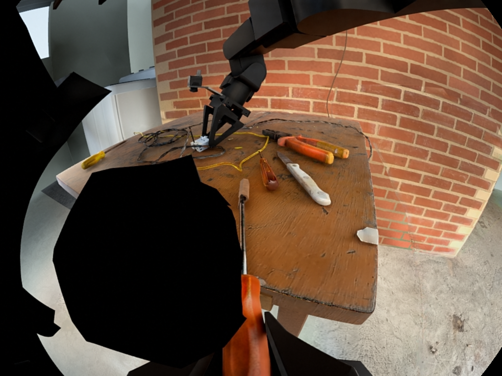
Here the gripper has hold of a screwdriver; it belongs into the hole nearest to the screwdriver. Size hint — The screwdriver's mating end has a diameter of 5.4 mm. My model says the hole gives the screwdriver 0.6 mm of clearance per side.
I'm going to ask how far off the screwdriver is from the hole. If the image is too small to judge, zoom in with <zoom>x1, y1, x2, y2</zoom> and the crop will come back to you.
<zoom>190, 160, 290, 260</zoom>
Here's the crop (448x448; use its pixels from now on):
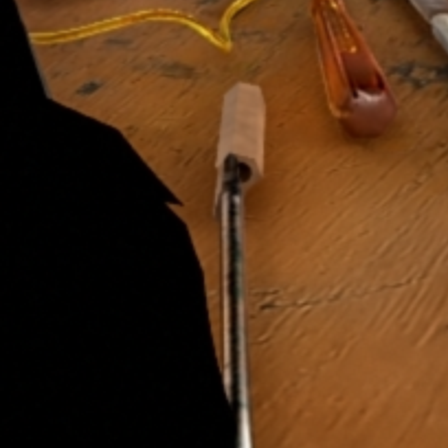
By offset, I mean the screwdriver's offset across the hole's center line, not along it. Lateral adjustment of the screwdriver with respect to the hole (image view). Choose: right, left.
Right
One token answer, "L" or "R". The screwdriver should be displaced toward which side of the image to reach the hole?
R
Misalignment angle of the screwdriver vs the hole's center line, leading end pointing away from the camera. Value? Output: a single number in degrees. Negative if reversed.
-1.0
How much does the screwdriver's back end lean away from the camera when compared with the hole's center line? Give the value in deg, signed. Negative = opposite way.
+1.0
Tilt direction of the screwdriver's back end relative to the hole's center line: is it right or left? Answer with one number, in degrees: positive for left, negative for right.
-3.8
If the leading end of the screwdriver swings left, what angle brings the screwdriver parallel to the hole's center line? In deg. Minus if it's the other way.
-3.8
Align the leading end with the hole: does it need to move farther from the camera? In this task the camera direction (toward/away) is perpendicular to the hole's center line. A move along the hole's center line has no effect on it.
Yes
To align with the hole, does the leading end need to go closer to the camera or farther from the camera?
Farther
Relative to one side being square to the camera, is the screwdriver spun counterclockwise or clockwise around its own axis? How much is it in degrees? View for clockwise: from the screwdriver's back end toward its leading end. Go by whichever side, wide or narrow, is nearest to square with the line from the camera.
Unclear from this view: somewhere between 18.0° clockwise and 11.0° counterclockwise. I'd look again from closer, or from another side.
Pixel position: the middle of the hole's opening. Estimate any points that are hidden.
(239, 172)
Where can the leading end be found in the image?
(230, 154)
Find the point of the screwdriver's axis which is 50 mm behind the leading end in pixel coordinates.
(234, 296)
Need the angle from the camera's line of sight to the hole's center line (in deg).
34.0°
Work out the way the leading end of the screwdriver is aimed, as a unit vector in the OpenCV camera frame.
[-0.05, -0.53, 0.84]
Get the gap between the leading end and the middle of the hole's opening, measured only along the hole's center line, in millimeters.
3.3 mm
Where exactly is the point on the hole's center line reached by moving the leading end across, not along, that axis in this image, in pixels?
(238, 179)
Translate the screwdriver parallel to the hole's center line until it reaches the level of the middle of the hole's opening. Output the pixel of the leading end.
(231, 146)
